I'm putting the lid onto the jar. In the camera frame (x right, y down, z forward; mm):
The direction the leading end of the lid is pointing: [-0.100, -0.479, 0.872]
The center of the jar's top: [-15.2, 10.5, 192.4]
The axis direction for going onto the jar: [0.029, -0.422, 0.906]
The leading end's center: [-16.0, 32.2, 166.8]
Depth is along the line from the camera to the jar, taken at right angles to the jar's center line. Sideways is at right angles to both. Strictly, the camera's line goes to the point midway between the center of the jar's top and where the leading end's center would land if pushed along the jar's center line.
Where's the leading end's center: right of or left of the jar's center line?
Right
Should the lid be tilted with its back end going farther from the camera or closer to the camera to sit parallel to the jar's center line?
Closer
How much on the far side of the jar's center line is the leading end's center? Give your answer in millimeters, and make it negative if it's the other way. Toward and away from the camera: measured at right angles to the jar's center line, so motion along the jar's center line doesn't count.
8.7
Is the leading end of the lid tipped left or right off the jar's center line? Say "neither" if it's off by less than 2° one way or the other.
Left
